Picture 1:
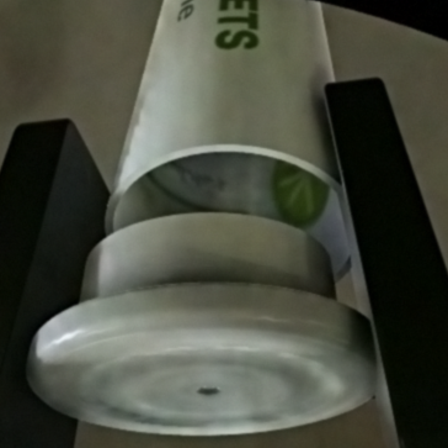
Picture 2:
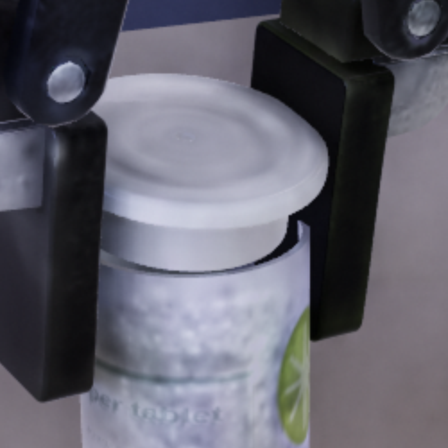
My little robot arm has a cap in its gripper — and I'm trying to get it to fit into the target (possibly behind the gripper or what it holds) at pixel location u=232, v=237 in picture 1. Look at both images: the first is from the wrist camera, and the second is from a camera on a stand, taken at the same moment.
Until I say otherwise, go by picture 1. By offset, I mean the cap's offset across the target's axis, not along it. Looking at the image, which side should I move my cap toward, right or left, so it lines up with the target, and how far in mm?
Right, 2 mm
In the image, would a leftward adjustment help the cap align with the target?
No
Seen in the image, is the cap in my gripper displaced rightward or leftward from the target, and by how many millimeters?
Leftward, 2 mm
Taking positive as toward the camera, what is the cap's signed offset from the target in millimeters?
-2 mm
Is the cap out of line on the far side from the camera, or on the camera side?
On the far side from the camera, 2 mm.
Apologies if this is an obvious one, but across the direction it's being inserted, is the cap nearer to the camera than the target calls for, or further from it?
further
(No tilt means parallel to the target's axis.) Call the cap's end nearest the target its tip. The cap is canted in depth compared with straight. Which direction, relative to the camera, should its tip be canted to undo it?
Away from the camera
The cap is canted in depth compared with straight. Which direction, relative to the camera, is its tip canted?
Toward the camera
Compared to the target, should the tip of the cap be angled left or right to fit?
Right.
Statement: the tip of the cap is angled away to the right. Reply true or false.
false
